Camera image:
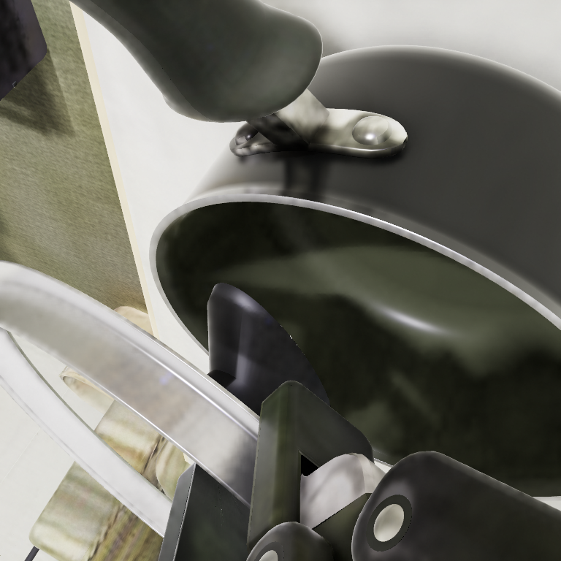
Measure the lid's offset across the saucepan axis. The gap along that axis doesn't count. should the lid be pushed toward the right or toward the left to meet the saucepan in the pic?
toward the right

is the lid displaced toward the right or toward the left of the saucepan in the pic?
toward the left

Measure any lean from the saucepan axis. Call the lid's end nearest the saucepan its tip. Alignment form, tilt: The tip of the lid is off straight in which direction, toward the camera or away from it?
The tip is off straight by 2° away from the camera.

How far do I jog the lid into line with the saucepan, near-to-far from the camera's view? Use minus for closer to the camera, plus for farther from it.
-4.9 mm

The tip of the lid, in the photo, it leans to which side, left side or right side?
right

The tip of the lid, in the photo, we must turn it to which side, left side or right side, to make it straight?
left
